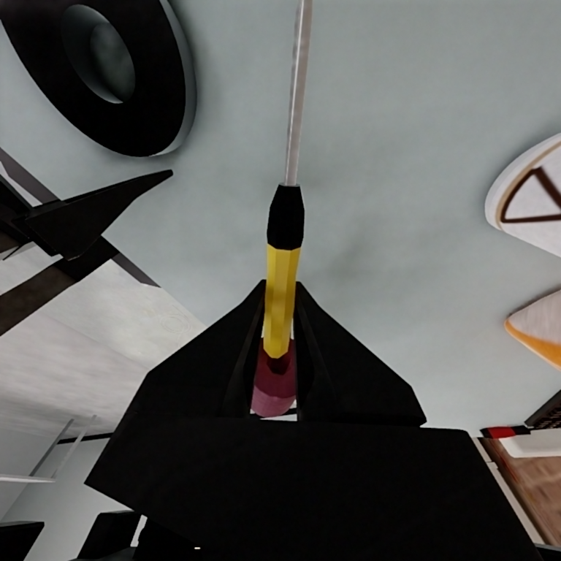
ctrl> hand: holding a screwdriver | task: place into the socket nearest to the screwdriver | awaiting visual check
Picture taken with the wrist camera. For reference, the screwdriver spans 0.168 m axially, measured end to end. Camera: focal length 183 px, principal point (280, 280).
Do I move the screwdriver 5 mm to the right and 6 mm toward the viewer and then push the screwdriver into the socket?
No. Swing the screwdriver's tail end 8 degrees to the right, pivoting on its leading end. Then make that move, and guide it straight in.
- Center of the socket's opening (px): (279, 361)
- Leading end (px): (275, 351)
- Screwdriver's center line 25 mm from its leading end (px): (277, 332)
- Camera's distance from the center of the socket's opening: 15.6 cm
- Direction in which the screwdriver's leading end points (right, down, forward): [-0.06, 0.78, 0.62]
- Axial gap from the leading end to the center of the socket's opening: 2 mm
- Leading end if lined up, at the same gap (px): (279, 360)
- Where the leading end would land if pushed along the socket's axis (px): (275, 352)
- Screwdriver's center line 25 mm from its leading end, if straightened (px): (281, 333)
